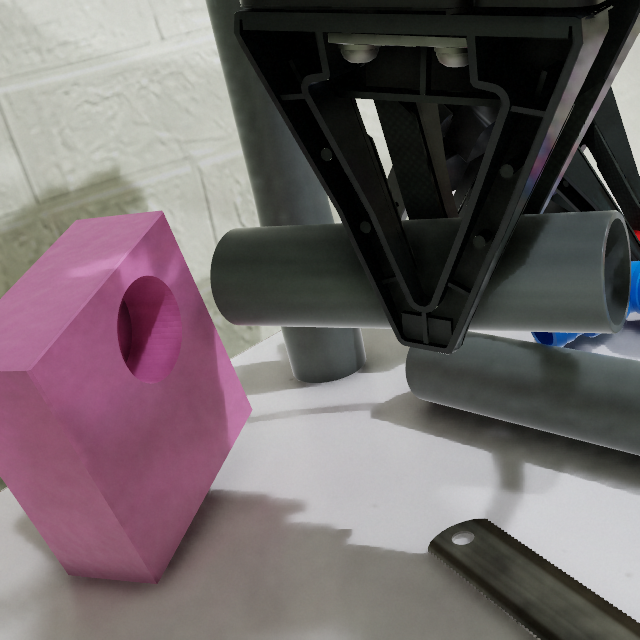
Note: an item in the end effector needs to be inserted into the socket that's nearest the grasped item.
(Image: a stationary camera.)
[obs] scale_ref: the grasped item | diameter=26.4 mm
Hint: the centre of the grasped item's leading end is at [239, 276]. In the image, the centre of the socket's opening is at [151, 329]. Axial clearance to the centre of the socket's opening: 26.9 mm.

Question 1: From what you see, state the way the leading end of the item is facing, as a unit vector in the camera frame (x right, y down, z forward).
[-0.86, -0.01, 0.52]
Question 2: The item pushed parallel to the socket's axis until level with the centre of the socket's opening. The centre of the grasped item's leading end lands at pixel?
[157, 282]
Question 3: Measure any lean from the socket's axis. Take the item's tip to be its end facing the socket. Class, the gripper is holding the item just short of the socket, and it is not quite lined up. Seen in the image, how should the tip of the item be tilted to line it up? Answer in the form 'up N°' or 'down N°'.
down 3°
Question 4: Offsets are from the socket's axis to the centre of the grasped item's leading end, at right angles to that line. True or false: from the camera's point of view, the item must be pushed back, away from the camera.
False
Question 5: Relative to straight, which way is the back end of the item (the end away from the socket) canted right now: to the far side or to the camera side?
Camera side
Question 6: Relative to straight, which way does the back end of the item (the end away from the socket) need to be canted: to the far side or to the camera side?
Far side
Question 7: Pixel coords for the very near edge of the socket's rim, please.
[117, 332]
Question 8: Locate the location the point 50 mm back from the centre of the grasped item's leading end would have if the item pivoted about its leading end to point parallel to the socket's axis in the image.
[414, 264]
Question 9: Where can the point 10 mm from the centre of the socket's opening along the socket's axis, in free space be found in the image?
[181, 328]
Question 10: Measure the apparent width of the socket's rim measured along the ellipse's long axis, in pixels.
108 px
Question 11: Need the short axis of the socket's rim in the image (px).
64 px
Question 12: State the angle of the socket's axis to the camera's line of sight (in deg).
54°
